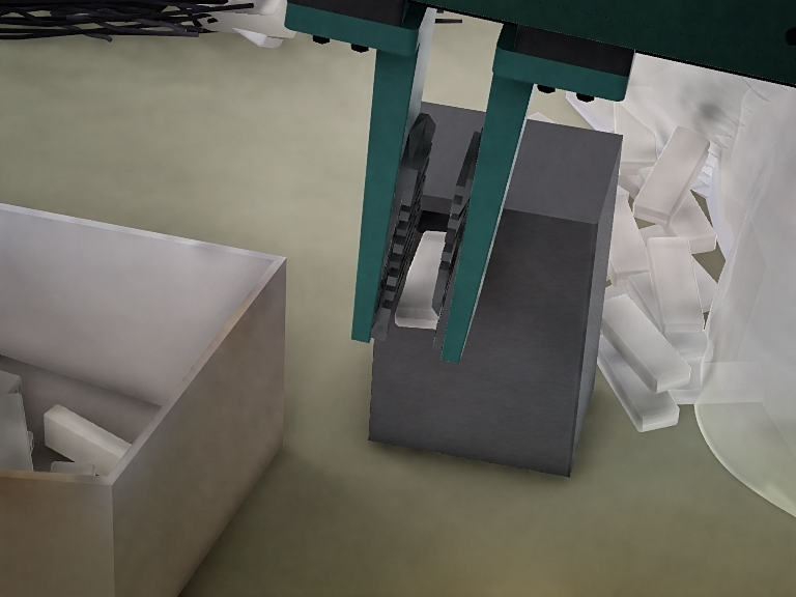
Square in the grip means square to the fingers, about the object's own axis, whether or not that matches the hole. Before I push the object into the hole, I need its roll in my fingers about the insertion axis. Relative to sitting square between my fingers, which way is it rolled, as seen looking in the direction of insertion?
Counterclockwise
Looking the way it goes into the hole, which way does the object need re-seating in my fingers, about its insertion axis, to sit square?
Clockwise
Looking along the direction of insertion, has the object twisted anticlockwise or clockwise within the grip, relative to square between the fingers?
anticlockwise
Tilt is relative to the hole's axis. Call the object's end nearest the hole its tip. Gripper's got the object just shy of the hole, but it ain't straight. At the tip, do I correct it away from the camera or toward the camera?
Toward
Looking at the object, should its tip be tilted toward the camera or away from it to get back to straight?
toward
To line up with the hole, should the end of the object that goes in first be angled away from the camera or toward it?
toward
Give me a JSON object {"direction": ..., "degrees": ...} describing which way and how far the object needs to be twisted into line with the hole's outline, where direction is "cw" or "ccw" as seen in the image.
{"direction": "cw", "degrees": 7}
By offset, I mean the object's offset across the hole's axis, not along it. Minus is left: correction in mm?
-2 mm
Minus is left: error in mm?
2 mm
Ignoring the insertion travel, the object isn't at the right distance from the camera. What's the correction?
Bring it closer to the camera.
